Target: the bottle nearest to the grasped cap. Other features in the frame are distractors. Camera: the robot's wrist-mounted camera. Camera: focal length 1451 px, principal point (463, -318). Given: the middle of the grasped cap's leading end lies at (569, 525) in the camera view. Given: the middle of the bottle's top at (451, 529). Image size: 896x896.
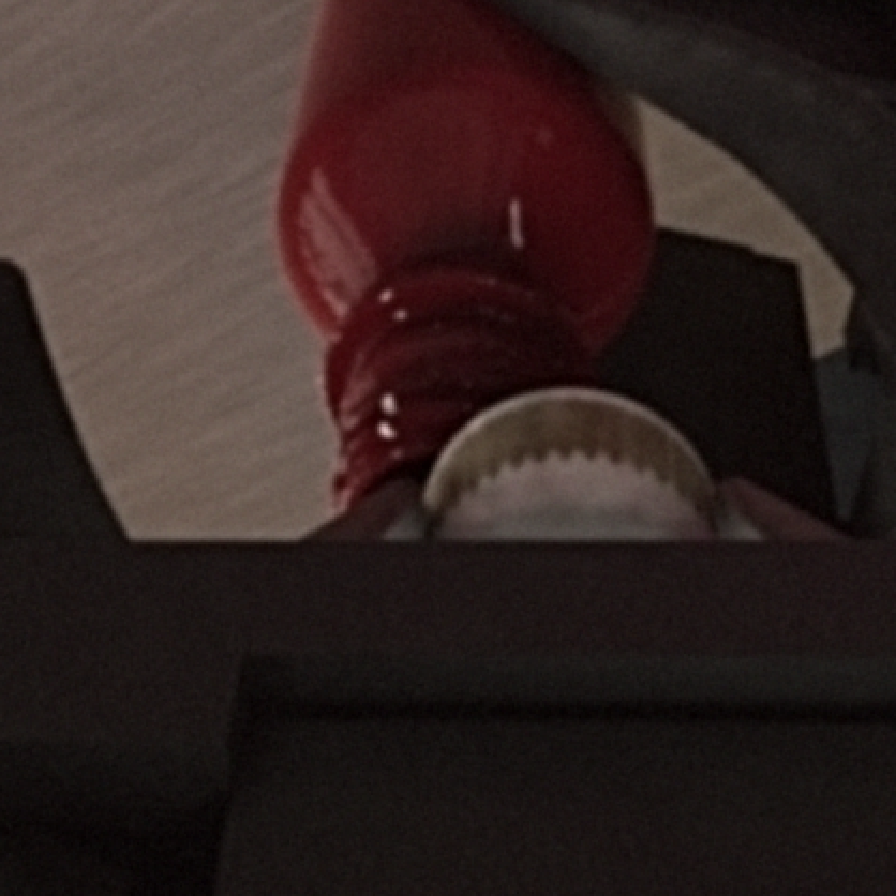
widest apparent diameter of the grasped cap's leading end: 297 px
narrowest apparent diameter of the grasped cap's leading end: 272 px
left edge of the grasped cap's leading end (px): (421, 522)
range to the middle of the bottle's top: 18.3 cm
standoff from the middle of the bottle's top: 6.8 mm
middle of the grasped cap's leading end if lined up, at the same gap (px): (449, 586)
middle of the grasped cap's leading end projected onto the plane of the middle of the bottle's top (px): (567, 469)
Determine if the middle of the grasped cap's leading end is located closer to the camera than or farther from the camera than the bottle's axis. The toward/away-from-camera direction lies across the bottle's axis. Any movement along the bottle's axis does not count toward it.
closer
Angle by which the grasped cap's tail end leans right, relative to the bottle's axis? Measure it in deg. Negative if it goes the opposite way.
0.2
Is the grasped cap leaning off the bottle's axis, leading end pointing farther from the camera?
yes
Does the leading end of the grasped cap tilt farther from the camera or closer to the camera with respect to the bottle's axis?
farther
